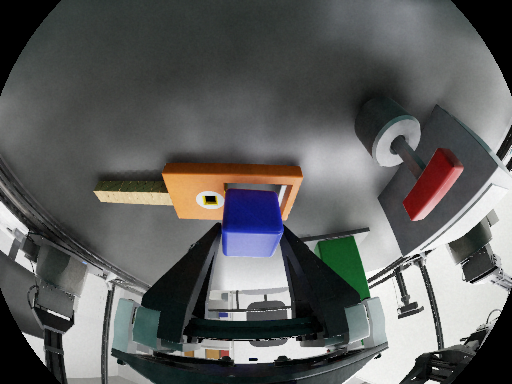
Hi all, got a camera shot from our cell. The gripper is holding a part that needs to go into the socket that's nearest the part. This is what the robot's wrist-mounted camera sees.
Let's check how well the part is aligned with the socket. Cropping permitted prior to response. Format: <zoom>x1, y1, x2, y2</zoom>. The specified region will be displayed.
<zoom>170, 130, 350, 310</zoom>
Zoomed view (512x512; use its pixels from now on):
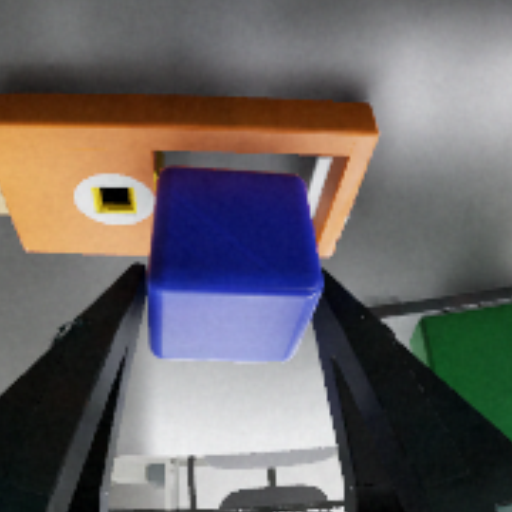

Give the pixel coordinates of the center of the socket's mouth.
(244, 203)

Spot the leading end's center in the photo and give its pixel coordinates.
(226, 212)

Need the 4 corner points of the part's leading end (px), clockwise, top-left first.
(161, 160), (303, 170), (279, 254), (159, 248)

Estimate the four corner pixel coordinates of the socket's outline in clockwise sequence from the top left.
(151, 151), (349, 156), (318, 244), (157, 242)

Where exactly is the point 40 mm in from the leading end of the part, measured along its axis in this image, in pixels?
(230, 329)

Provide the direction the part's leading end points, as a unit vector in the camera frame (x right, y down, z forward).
[-0.05, -0.68, 0.73]

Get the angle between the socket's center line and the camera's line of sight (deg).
52.3 deg

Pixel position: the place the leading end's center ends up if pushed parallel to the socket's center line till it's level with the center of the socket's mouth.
(225, 199)

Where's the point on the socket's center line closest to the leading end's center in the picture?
(245, 216)

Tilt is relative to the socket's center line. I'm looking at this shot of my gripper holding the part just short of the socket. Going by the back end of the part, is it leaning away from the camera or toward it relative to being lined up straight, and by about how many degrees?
Toward the camera, 6.0°

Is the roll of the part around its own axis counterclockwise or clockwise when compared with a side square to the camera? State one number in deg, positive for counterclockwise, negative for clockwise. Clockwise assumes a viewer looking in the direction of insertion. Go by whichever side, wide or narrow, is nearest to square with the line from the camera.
-7.4

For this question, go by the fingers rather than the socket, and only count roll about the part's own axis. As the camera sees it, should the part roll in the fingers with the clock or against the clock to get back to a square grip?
against the clock

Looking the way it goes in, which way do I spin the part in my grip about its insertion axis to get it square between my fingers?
Counterclockwise
